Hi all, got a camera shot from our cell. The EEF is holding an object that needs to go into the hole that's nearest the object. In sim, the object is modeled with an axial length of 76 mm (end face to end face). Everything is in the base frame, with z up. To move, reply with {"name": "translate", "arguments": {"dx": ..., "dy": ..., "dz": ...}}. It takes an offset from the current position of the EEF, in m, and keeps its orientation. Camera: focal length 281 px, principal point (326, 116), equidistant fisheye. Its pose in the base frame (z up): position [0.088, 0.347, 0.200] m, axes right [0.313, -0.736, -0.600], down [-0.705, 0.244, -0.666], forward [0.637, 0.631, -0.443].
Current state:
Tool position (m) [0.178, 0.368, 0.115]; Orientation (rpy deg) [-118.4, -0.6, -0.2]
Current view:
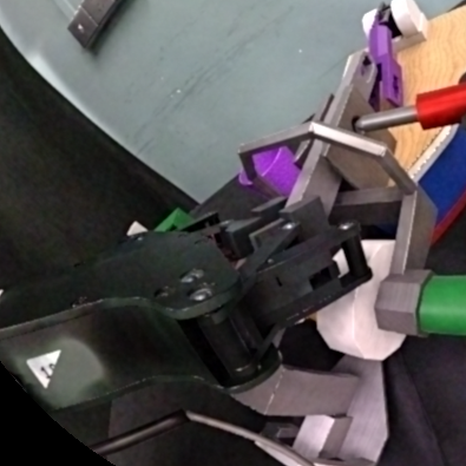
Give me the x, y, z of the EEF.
[0.178, 0.368, 0.115]

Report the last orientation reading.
[-118.4, -0.6, -0.2]

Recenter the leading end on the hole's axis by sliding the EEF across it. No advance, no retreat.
{"name": "translate", "arguments": {"dx": 0.005, "dy": 0.000, "dz": -0.004}}
